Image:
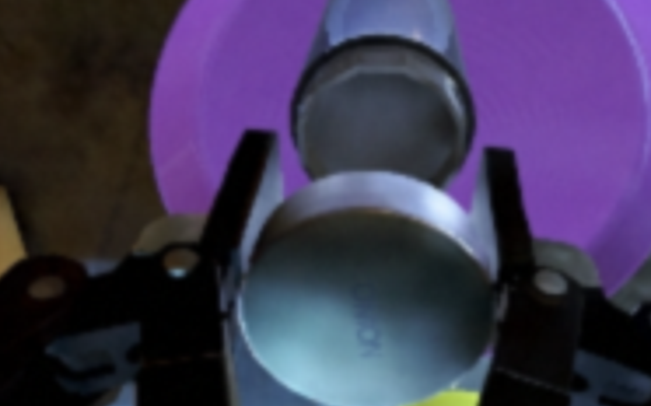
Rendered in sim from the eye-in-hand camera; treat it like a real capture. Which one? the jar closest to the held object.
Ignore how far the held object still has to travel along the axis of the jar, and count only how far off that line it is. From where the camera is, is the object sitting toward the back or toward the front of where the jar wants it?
back
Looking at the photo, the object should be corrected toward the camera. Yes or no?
Yes
